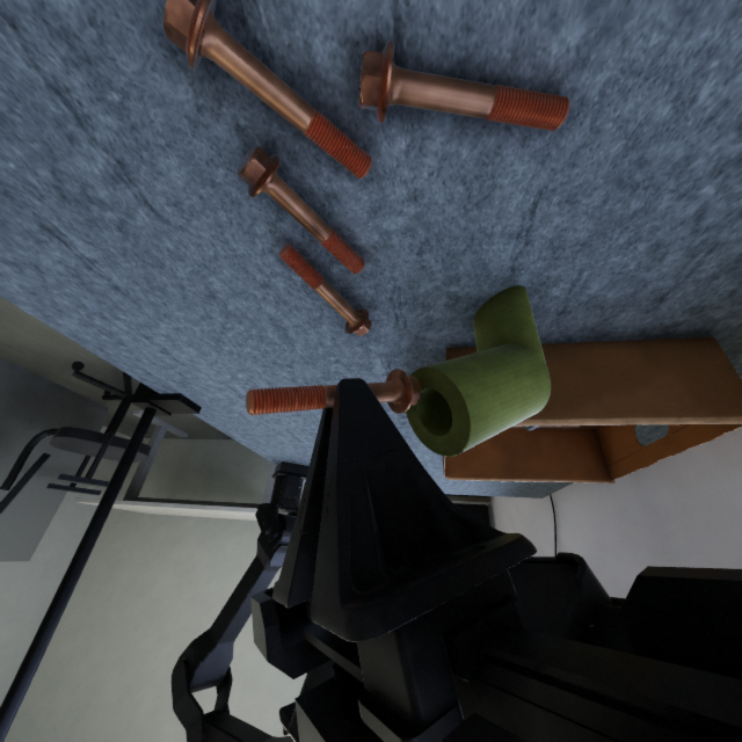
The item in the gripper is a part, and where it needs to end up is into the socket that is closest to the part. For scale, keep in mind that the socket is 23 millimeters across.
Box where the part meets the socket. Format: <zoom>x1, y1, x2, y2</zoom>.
<zoom>200, 240, 480, 520</zoom>
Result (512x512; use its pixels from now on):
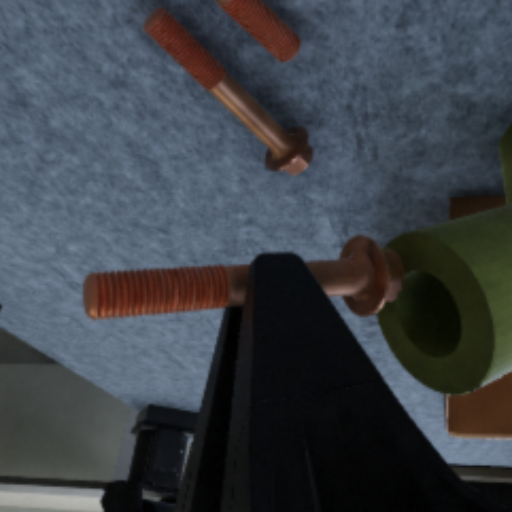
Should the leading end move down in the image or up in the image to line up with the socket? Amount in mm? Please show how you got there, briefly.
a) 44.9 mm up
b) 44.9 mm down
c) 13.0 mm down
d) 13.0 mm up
Leading end at [388, 273], socket at [426, 314]
Gap along the axis ≈ 4.1 mm
Pushed straight in, it lands at [399, 270]
Its miss has a component of 50.4 px up in the image
Scale that way ≈ 3.89 px/mm
Offset = 50.4 / 3.89 = 13.0 mm
=> c
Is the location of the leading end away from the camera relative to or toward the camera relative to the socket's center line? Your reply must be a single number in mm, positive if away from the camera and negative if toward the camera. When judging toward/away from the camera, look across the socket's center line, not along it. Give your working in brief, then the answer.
Leading end at [388, 273], socket at [426, 314]
Gap along the axis ≈ 4.1 mm
Pushed straight in, it lands at [399, 270]
Its miss has a component of 9.1 px away from the camera
Scale that way ≈ 2.49 px/mm
Offset = 9.1 / 2.49 = 3.7 mm
=> 3.7
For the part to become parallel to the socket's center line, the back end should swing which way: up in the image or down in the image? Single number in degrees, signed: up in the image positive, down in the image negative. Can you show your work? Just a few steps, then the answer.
Leading end at [388, 273]
50 mm back along its center line: [204, 287]
If it were straight, that would be at [211, 330]
The difference has a component of 42.3 px up in the image
At about 4.66 px/mm, that's 42.3 / 4.66 = 9.1 mm
Its back end leans asin(9.1 / 50) = 10° that way, so its leading end points down in the image
=> -10
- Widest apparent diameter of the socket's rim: 92 px
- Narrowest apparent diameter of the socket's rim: 59 px
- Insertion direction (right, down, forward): [0.83, -0.21, 0.52]
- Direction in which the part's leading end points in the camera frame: [0.86, -0.03, 0.52]
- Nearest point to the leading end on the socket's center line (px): [414, 318]
